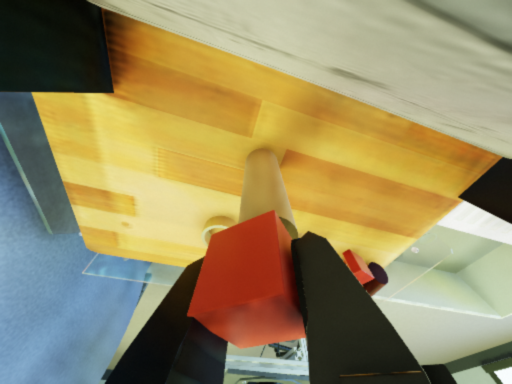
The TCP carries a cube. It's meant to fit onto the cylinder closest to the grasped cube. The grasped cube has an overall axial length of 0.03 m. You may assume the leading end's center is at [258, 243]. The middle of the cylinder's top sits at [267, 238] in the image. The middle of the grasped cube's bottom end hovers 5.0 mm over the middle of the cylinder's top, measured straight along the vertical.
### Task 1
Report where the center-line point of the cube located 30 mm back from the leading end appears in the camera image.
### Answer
[257, 326]

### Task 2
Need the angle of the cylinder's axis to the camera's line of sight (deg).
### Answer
48.3 deg

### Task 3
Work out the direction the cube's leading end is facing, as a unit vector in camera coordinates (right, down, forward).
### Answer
[0.01, -0.55, 0.84]

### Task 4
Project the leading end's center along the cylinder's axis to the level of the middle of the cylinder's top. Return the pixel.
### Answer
[257, 235]

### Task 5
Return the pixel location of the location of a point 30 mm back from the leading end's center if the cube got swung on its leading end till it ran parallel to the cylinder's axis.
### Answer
[259, 325]

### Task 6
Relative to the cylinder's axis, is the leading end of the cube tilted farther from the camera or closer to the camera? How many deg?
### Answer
closer, 0.4 deg

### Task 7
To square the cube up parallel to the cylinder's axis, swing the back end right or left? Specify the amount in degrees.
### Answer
right, 1.1 deg

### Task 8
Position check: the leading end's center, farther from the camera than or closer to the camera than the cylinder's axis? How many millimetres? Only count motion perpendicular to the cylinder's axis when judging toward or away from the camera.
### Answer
closer, 2.8 mm

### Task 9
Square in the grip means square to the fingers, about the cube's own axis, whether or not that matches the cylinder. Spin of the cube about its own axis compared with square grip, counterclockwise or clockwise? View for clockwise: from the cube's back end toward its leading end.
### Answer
counterclockwise

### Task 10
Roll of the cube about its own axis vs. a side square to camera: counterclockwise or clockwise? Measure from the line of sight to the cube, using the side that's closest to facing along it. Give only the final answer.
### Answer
counterclockwise

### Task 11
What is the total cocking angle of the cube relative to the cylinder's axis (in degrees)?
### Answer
1.2 deg
